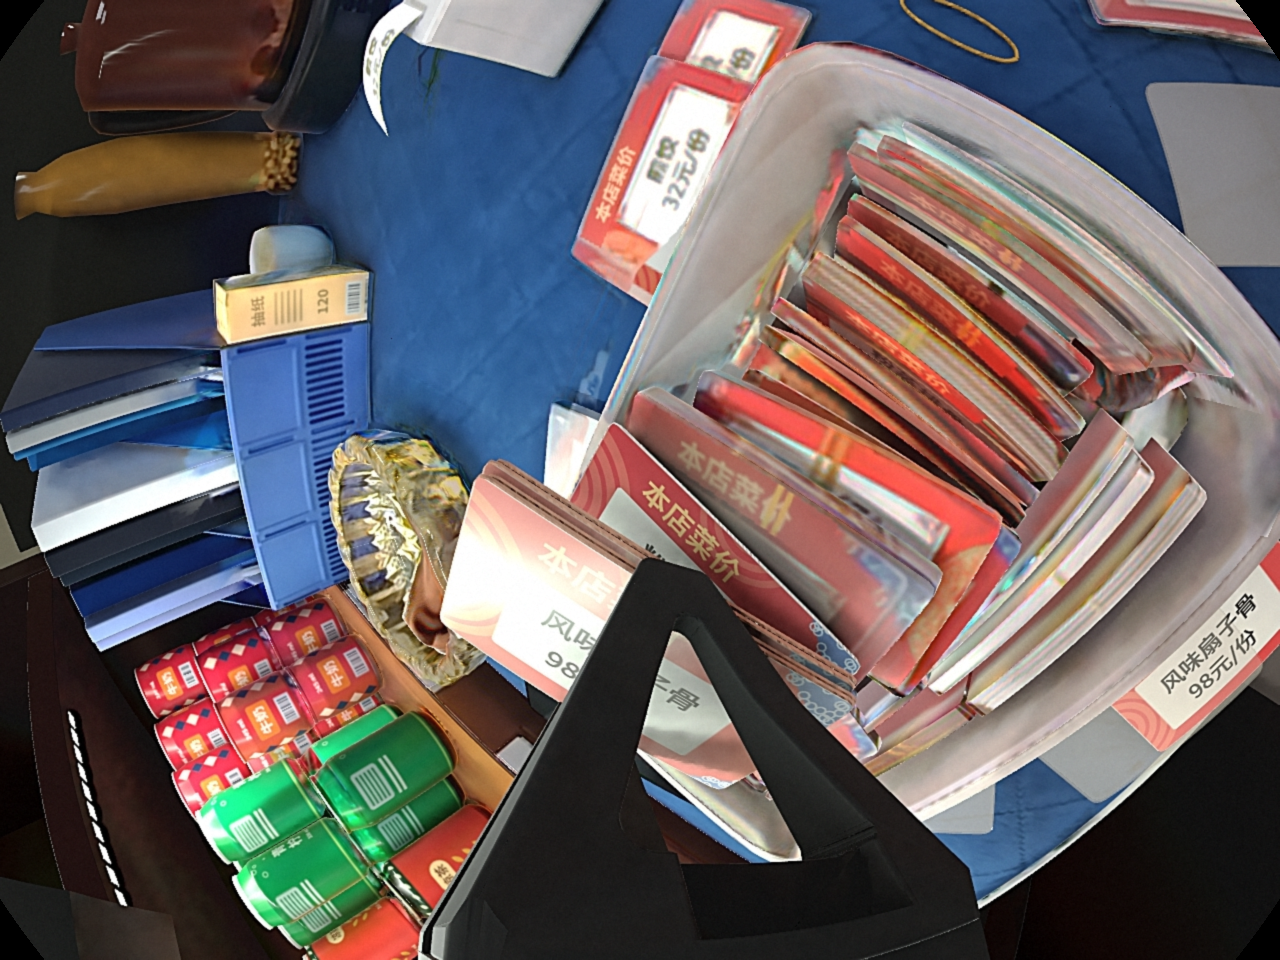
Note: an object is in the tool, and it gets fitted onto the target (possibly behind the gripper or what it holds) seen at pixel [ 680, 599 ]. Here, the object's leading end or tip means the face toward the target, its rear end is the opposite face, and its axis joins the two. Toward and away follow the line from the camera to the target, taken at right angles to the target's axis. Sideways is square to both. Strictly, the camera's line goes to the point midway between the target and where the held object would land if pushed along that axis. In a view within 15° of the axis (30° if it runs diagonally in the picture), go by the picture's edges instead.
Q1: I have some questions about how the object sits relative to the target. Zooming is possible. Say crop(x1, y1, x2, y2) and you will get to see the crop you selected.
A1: crop(330, 240, 1050, 960)
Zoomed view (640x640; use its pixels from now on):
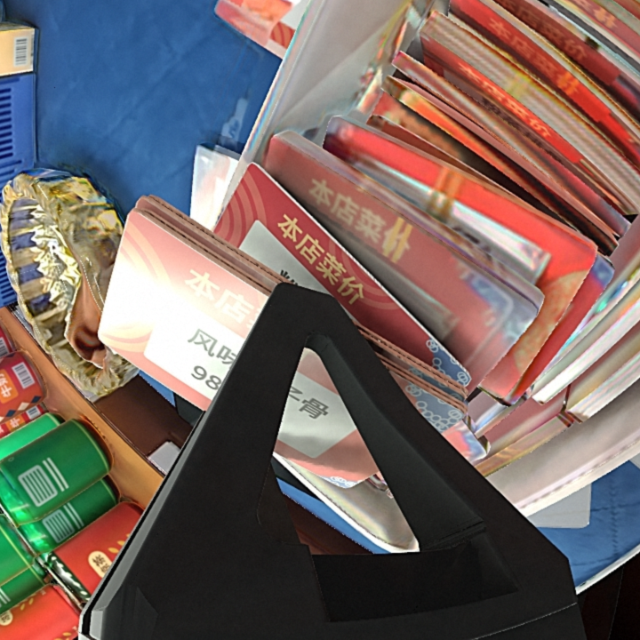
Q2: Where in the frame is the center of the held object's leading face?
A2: [267, 359]
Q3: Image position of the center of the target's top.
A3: [311, 319]
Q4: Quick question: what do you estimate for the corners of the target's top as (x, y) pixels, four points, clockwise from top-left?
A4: [250, 156], [476, 379], [362, 451], [190, 270]
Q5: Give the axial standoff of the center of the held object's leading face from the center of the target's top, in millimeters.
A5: 24.1 mm
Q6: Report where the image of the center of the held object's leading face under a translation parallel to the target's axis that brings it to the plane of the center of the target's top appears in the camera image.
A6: [315, 319]
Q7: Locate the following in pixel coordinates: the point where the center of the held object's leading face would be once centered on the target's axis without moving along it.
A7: [263, 359]
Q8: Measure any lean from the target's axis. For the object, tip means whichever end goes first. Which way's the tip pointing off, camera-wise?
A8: Away from the camera.
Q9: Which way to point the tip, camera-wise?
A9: Toward the camera.
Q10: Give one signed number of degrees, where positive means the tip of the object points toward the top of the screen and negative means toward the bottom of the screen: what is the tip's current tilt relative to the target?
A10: 18
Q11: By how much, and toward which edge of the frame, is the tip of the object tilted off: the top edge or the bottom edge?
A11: 18° toward the top edge
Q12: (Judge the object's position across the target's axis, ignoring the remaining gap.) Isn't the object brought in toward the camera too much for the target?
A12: Yes
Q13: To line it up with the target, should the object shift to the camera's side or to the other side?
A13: the other side
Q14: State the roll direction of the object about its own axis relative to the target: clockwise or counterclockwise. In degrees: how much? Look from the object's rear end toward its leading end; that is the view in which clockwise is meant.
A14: Counterclockwise, 2°
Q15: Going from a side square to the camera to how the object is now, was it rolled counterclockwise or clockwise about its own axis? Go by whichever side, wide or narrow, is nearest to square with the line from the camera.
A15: Clockwise
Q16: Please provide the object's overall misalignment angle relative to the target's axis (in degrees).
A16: 18°
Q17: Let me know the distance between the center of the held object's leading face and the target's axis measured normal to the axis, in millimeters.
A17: 1.3 mm
